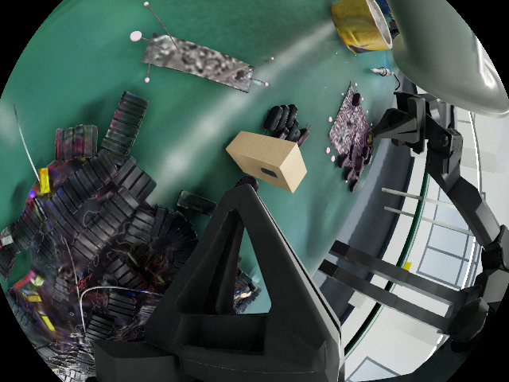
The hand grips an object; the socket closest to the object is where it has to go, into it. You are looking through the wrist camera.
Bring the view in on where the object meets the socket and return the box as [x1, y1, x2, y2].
[200, 120, 300, 220]
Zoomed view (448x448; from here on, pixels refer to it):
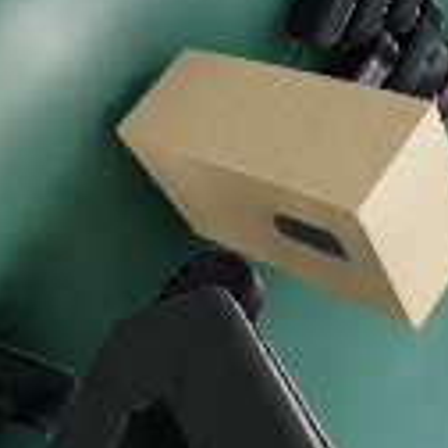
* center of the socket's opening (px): (307, 234)
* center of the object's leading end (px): (239, 261)
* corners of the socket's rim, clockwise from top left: (264, 208), (335, 234), (350, 262), (282, 235)
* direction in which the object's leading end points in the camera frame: [0.58, -0.79, 0.21]
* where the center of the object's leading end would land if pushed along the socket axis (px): (281, 205)
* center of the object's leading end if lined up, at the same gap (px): (267, 289)
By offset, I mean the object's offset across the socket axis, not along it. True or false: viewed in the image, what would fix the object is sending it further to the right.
True
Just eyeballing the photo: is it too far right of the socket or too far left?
It's too far left.
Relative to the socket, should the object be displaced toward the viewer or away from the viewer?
Away from the viewer
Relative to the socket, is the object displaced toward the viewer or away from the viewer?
Toward the viewer
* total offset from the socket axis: 5 mm
